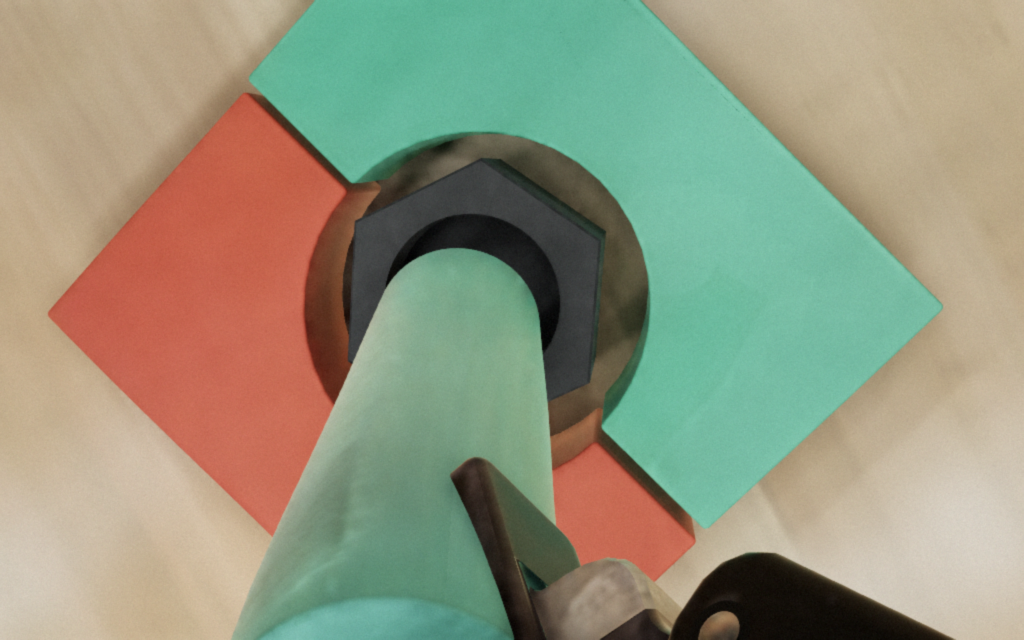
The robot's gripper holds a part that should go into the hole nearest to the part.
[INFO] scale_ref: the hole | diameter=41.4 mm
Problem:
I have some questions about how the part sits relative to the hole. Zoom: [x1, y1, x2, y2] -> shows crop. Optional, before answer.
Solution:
[70, 0, 700, 630]
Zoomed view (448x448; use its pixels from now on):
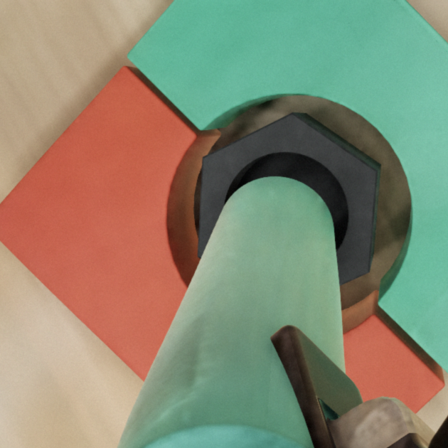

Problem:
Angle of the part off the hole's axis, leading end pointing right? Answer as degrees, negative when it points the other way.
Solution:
-6

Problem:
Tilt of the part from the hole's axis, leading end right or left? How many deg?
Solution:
6° left

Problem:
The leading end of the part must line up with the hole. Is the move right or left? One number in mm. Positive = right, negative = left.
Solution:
2.1

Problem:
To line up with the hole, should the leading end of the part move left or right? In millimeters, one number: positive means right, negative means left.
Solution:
2.1

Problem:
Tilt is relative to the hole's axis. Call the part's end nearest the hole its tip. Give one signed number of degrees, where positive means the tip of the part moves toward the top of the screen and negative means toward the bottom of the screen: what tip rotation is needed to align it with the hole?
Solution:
-8

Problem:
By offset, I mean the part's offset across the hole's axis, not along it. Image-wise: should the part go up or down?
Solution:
Up

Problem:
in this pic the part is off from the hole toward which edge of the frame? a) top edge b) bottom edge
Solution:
b

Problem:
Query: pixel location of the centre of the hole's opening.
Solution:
(285, 214)

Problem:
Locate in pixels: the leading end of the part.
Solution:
(276, 231)

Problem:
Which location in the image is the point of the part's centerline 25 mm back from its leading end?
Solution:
(272, 255)

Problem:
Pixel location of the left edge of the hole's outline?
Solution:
(223, 214)

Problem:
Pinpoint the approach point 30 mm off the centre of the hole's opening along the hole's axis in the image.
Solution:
(270, 226)

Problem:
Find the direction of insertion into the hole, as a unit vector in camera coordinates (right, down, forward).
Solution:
[0.11, -0.13, 0.98]

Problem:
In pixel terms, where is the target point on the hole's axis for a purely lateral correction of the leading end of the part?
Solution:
(282, 217)

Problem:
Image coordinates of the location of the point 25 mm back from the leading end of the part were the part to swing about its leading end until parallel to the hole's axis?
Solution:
(262, 243)

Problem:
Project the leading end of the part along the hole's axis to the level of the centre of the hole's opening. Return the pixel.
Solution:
(279, 229)
